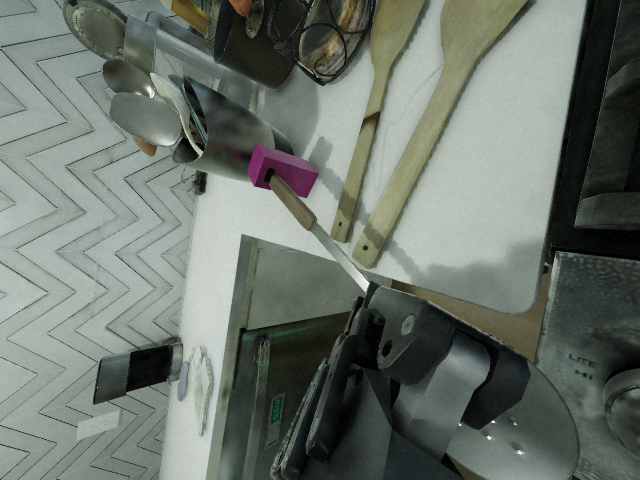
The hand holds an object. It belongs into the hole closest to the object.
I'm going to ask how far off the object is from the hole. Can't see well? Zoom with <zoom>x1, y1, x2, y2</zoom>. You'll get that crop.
<zoom>230, 120, 330, 220</zoom>
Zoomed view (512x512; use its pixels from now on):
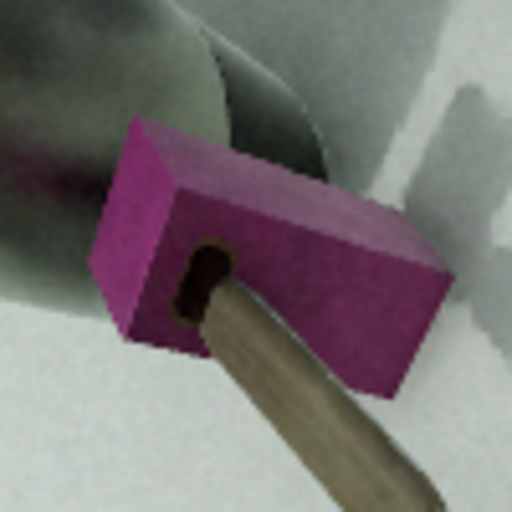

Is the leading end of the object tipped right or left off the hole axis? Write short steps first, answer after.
Leading end at (218, 306)
50 mm back along its center line: (315, 414)
If it were straight, that would be at (283, 422)
The difference has a component of 32.3 px right
At about 4.51 px/mm, that's 32.3 / 4.51 = 7.2 mm
Its rear end leans asin(7.2 / 50) = 8° that way, so its leading end points left
Final answer: Left

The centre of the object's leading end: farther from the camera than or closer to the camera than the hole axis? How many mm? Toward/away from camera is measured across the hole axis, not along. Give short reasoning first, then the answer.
Leading end at (218, 306), hole at (203, 284)
Gap along the axis ≈ 3.8 mm
Pushed straight in, it lands at (213, 298)
Its miss has a component of 17.3 px farther from the camera
Scale that way ≈ 3.62 px/mm
Offset = 17.3 / 3.62 = 4.8 mm
Final answer: 4.8 mm farther

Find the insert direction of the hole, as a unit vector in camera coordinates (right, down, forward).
[-0.42, -0.69, 0.59]

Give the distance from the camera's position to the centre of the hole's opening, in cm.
28.1 cm

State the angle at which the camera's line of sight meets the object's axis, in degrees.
37

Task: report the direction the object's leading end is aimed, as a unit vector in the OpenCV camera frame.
[-0.56, -0.64, 0.53]
